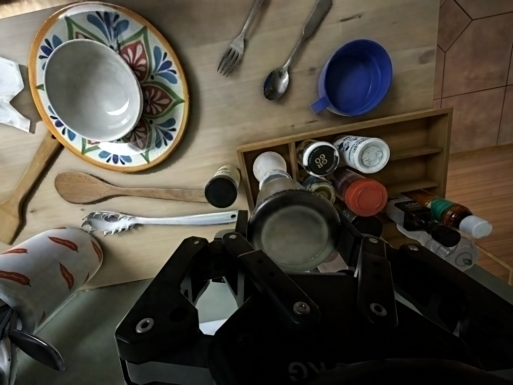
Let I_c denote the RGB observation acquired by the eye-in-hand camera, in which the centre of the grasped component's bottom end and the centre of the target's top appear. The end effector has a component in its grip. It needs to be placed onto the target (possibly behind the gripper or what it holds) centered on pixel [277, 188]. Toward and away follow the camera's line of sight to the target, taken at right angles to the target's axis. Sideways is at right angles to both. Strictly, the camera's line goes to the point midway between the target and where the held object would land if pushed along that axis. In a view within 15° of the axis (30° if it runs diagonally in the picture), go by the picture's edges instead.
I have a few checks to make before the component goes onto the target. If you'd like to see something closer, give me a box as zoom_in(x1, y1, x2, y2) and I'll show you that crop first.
zoom_in(220, 130, 360, 270)
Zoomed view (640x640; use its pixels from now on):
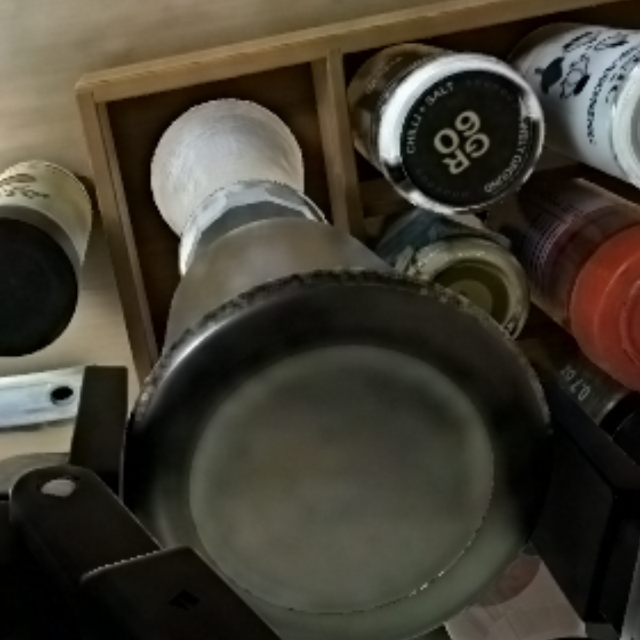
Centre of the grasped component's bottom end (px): [282, 328]
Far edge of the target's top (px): [284, 335]
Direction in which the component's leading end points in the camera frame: [-0.02, -0.32, 0.95]
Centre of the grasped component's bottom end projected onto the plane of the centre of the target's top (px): [247, 231]
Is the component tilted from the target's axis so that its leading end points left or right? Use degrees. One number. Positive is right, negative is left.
0
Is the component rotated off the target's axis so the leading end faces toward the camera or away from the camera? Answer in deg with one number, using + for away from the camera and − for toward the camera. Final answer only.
-1
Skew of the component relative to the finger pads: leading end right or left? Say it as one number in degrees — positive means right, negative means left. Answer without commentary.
0
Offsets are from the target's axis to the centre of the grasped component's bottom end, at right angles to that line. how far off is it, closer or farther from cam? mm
closer, 11.9 mm
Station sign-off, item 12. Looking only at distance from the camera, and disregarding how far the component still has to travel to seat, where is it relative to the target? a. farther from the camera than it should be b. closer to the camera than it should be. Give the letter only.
b
